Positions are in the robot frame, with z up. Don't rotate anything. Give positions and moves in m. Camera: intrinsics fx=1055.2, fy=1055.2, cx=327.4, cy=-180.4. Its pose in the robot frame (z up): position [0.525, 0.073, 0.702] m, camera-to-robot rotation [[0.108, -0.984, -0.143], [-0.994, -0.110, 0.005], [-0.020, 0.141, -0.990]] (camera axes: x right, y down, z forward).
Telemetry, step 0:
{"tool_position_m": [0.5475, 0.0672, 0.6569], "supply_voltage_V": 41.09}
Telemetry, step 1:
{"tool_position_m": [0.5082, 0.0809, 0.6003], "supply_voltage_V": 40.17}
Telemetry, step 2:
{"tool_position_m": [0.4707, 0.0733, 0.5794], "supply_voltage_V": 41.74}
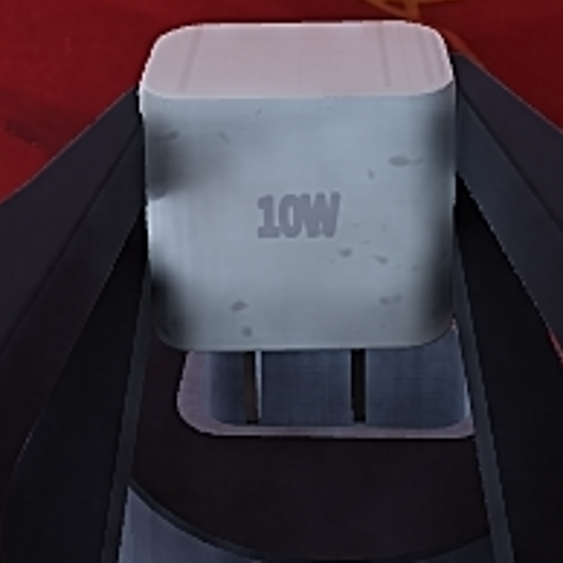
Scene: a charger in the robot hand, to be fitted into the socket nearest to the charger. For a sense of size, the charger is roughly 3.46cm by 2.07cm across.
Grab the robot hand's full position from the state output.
[0.4707, 0.0733, 0.5794]
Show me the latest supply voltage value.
41.74 V
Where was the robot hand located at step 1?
[0.5082, 0.0809, 0.6003]
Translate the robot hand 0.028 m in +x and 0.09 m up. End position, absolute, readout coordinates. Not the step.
[0.4987, 0.0733, 0.6694]
